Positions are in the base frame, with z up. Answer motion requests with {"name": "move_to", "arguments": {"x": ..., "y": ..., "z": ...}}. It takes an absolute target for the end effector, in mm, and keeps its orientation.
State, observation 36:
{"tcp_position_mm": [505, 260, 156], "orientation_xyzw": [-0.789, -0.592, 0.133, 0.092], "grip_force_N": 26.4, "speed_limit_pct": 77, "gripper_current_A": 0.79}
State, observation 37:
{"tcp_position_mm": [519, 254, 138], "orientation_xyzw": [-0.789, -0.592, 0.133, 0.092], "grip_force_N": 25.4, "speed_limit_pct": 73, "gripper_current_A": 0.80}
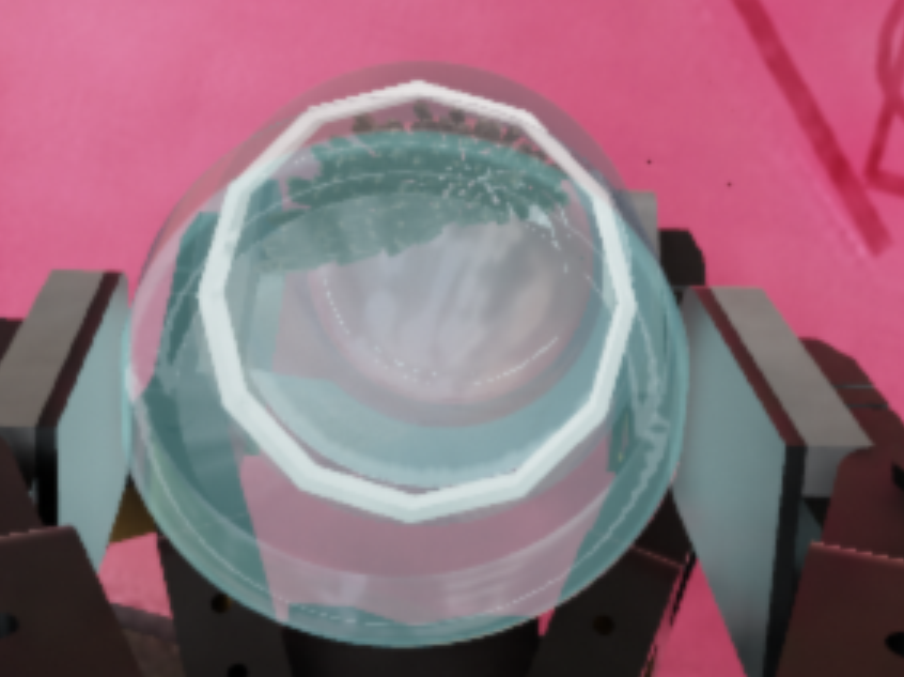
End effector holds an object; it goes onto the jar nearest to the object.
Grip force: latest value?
25.4 N

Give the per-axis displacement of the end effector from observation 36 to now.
[14, -6, -18]
